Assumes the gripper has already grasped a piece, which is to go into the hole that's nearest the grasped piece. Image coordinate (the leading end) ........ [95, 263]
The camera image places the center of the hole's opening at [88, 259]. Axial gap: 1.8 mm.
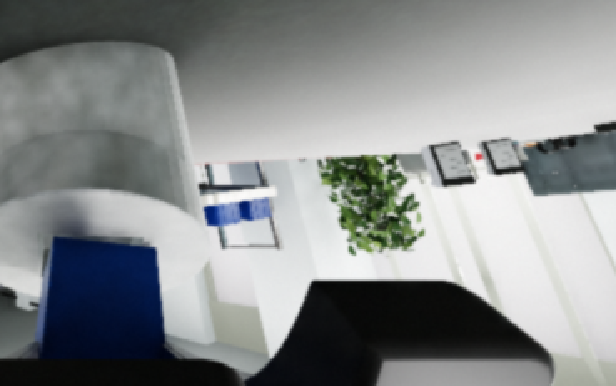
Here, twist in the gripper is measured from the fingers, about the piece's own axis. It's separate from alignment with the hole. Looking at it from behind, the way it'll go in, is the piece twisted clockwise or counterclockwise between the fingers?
clockwise
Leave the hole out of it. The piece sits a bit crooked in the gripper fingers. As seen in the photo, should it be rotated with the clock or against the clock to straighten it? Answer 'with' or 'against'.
against
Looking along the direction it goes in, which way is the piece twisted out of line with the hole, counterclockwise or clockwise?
It's twisted 8° clockwise out of line.
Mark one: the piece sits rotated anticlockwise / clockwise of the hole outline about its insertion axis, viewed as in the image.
clockwise
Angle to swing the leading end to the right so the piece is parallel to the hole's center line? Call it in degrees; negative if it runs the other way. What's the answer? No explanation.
0
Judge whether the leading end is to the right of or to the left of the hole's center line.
Right
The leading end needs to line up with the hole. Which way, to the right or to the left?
Left
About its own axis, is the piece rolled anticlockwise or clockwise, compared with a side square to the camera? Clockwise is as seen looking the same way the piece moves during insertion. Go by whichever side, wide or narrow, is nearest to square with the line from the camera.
Clockwise
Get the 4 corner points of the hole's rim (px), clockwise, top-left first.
[37, 233], [144, 237], [130, 280], [40, 277]
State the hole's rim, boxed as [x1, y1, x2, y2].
[37, 233, 144, 280]
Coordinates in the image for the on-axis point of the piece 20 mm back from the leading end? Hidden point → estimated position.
[94, 311]
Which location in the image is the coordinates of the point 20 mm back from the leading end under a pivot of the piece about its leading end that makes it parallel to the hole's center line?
[95, 310]
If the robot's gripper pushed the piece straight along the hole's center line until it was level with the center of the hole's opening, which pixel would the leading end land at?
[95, 259]
